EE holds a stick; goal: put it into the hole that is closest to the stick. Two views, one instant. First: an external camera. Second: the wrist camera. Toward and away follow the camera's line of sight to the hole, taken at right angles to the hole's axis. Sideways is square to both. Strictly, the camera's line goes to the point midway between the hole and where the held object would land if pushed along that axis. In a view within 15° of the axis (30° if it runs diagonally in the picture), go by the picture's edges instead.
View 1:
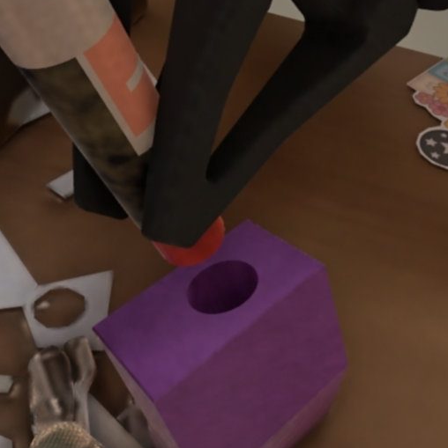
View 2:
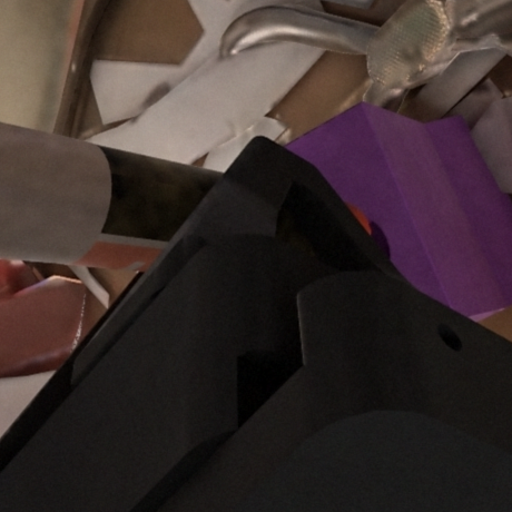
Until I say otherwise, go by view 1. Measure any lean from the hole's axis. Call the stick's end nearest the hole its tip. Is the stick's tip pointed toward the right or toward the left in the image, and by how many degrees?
Toward the right, 7°
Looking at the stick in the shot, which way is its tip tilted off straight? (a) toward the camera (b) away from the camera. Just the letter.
b
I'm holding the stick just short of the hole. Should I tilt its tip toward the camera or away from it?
Toward the camera.
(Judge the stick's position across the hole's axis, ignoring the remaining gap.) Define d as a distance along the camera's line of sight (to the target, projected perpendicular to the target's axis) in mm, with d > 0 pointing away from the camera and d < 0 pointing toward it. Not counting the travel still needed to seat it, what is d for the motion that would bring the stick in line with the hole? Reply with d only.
-4.6
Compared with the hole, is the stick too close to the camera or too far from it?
Too far
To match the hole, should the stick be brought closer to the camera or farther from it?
Closer
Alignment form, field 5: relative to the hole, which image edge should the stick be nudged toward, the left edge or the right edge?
Right edge
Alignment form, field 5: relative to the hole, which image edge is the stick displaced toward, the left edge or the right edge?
Left edge
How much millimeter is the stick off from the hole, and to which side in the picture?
2.4 mm to the left
